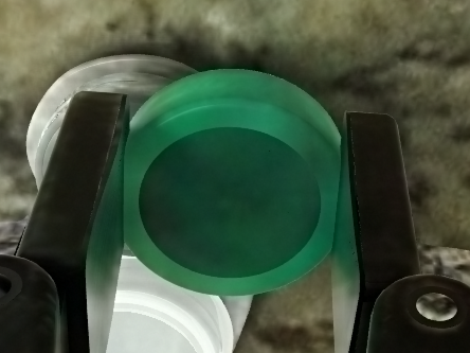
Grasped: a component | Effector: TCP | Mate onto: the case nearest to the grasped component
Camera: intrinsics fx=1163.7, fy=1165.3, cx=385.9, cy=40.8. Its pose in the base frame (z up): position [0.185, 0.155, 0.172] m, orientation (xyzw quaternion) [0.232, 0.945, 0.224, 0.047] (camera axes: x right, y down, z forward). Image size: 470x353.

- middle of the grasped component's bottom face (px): [233, 167]
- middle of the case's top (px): [131, 179]
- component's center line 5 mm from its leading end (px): [232, 187]
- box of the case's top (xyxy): [33, 95, 227, 258]
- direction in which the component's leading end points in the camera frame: [-0.07, -0.44, 0.89]
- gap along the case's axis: 1.7 mm
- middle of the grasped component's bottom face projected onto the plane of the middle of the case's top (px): [235, 160]

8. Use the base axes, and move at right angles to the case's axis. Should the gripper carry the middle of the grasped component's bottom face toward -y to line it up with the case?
yes

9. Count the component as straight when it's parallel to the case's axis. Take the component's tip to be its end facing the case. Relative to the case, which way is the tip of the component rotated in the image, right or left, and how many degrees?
Left, 3 degrees

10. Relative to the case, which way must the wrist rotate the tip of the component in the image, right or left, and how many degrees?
Right, 3 degrees

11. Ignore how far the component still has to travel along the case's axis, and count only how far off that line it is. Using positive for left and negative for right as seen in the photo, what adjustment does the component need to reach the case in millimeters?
+13.1 mm

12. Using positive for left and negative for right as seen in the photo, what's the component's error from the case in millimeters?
-13.1 mm

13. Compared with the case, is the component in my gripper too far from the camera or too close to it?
It's too close to the camera.

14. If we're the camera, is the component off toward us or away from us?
toward us

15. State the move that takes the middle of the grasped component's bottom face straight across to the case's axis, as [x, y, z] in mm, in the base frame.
[14.3, -4.0, 0.0]

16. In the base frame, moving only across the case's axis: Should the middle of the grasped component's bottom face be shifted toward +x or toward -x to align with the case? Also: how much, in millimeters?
+x, 14.3 mm

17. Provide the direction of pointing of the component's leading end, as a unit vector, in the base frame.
[0.05, -0.03, -1.00]
